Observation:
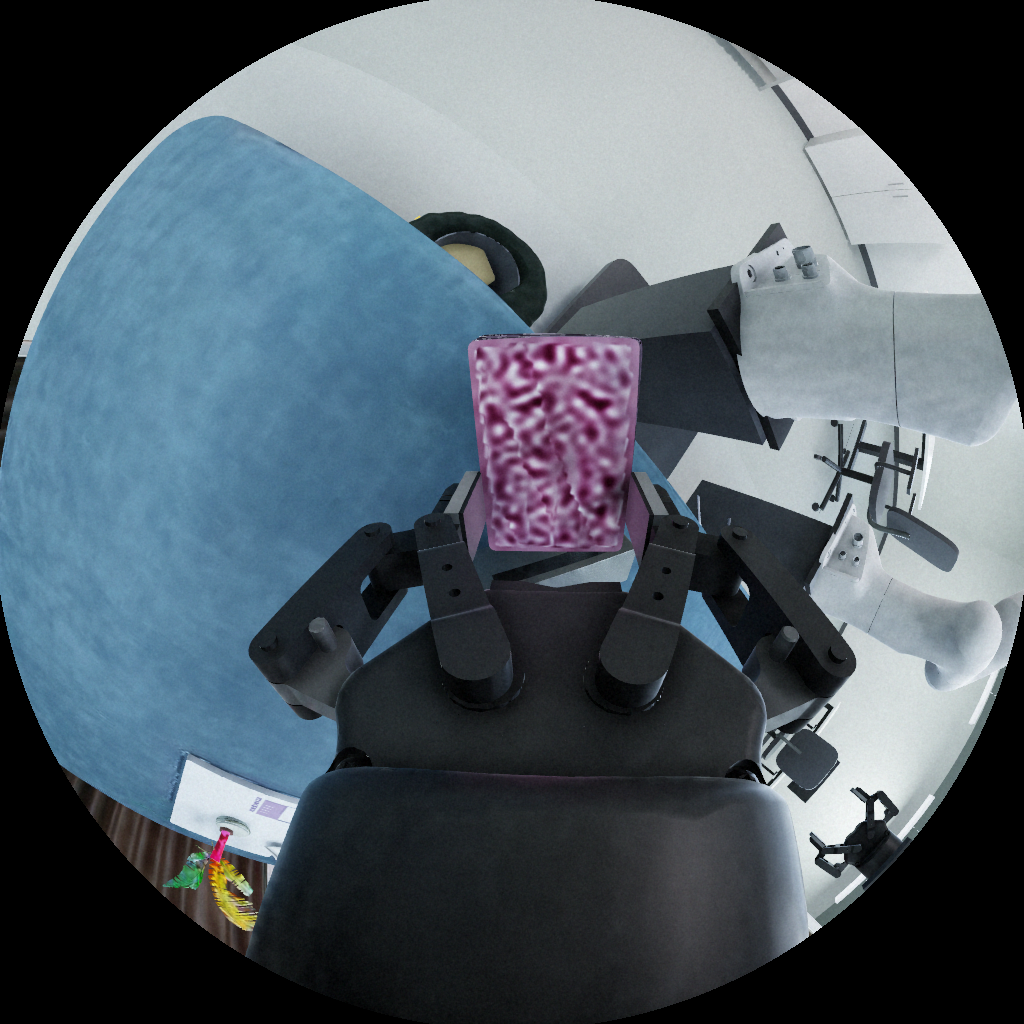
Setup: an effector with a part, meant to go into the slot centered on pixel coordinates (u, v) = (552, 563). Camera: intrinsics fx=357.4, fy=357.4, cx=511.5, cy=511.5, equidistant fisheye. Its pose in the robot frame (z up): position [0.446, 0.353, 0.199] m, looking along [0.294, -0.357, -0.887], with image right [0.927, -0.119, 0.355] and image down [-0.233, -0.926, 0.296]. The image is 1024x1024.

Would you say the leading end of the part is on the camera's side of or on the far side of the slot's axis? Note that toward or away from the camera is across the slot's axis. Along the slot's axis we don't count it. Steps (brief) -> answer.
Leading end at (555,548), slot at (552,563)
Gap along the axis ≈ 16.0 mm
Pushed straight in, it lands at (552,571)
Its miss has a component of 8.3 px towards the camera
Scale that way ≈ 1.5 px/mm
Offset = 8.3 / 1.5 = 5.5 mm
Answer: Camera's side

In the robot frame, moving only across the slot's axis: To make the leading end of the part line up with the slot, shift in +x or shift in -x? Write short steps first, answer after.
Move right ≈ -0.2 mm, along [0.85, -0.17, 0.50]
Move away from the camera ≈ 5.5 mm, along [0.53, 0.28, -0.80]
x: -0.2 × 0.85 + 5.5 × 0.53 = 2.7 mm
Answer: +x

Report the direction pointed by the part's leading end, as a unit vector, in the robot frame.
[0.00, -0.98, -0.20]

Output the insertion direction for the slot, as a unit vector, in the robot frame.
[0.00, -0.95, -0.33]

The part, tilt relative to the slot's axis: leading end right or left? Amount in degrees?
Right, 4°

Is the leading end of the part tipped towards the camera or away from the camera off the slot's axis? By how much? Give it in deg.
Towards, 6°

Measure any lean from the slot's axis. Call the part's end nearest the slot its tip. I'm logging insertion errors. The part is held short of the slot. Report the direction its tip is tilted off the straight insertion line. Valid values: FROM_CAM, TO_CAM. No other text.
TO_CAM

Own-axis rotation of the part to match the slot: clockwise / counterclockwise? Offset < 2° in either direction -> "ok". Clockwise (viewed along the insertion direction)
Counterclockwise

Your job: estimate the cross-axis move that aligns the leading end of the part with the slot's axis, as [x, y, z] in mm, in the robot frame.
[2.8, 1.6, -4.5]

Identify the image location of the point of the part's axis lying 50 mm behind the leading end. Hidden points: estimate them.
(557,443)

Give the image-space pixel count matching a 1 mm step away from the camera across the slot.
1.5

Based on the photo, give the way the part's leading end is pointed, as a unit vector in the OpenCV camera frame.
[0.05, 0.85, 0.53]

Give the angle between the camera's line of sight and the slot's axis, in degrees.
43°
